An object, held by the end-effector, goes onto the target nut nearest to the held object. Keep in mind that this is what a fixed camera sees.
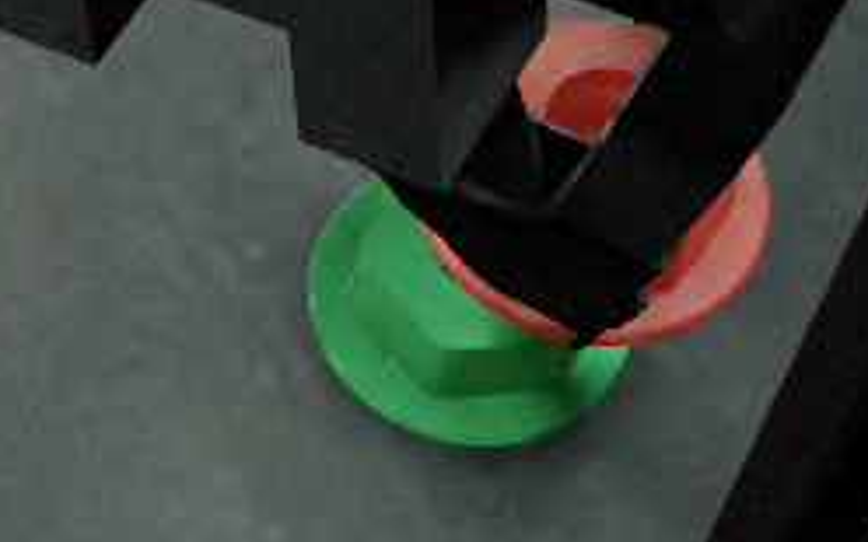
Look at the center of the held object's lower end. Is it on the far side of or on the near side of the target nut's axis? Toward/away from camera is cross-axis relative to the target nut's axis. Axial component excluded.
near side
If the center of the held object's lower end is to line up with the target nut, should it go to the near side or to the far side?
far side
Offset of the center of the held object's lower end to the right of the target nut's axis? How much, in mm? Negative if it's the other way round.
7.9
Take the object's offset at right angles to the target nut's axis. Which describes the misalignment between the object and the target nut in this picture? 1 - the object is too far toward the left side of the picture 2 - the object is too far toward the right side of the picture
2
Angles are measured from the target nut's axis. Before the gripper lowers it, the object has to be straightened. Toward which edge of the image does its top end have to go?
Right
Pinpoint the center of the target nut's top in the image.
(491, 242)
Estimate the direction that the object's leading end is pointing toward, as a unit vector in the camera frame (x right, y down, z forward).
[-0.16, 0.59, 0.79]
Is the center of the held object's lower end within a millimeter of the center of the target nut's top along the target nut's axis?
no
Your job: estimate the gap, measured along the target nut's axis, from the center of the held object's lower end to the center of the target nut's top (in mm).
20.0
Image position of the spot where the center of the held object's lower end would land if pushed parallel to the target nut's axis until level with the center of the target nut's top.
(553, 303)
